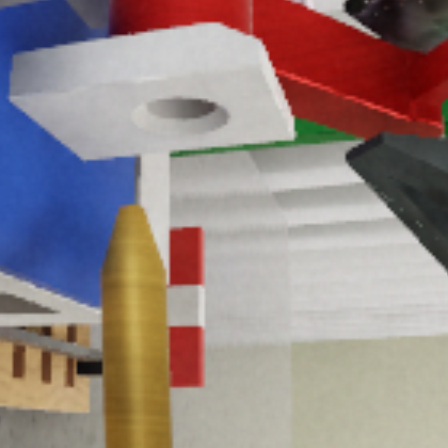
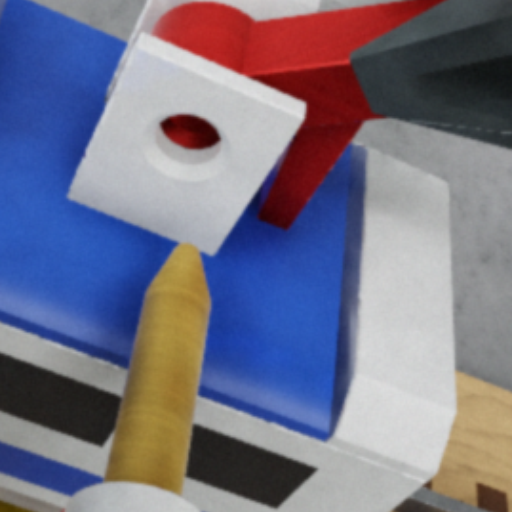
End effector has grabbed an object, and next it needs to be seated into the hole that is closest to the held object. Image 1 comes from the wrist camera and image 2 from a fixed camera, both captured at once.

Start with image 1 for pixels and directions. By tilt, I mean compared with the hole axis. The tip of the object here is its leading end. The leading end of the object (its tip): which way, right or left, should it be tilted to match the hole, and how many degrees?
Right, 4°

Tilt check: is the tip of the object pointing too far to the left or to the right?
left

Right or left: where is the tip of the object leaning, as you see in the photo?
left

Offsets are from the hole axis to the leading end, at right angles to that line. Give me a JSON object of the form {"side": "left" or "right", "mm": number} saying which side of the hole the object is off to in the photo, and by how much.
{"side": "left", "mm": 5.6}

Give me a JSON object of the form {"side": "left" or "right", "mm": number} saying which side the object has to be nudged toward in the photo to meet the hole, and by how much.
{"side": "right", "mm": 5.6}

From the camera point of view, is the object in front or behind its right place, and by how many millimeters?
Behind, 7.3 mm

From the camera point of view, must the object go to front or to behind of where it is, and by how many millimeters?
To front, 7.3 mm

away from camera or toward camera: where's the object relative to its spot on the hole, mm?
away from camera, 7.3 mm
